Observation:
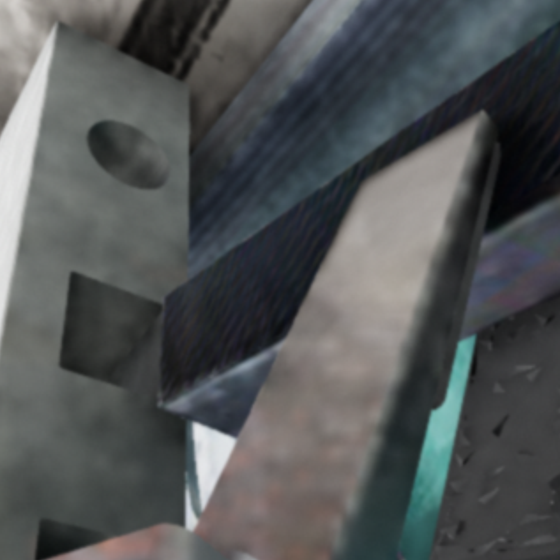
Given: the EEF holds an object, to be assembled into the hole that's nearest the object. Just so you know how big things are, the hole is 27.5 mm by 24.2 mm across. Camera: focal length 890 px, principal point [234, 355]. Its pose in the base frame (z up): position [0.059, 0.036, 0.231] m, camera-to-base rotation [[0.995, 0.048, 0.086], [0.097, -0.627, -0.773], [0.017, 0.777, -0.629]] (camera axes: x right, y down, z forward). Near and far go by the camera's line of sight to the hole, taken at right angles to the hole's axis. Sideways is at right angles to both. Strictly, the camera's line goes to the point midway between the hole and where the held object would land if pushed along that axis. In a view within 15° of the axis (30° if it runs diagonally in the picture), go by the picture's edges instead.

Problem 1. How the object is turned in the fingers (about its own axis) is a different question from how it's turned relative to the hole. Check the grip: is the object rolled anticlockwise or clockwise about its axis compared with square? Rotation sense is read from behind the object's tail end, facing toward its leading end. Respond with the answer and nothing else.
Anticlockwise

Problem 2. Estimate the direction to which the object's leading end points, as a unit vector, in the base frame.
[-0.61, -0.78, -0.11]

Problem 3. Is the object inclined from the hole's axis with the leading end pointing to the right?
No

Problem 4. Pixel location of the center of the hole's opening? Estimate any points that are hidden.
[116, 334]

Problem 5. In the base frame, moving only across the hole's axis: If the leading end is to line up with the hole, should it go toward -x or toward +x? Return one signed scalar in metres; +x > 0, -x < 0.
-0.0131

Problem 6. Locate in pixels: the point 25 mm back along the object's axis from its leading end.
[284, 320]

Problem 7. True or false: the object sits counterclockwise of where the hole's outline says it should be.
True.

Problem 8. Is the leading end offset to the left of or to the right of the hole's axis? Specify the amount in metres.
0.0182 m right

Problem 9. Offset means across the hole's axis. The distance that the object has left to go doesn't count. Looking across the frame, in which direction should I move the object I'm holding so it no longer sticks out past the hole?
To the left.

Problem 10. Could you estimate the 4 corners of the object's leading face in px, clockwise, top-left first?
[161, 295], [235, 333], [235, 441], [155, 408]

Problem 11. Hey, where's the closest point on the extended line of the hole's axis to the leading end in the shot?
[139, 304]

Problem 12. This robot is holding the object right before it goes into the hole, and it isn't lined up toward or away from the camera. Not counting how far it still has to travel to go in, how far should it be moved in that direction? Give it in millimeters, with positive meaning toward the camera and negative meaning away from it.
-3.4 mm

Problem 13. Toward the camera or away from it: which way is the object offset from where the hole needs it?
Toward

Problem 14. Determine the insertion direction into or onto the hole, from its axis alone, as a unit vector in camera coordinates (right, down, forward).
[-0.52, 0.55, 0.66]

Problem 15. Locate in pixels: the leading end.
[198, 368]

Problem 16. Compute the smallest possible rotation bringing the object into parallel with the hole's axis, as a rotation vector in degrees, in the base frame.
[-6, 3, 12]

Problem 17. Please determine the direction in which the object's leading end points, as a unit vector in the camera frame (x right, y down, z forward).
[-0.69, 0.38, 0.62]

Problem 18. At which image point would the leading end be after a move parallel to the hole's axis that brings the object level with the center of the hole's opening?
[173, 395]
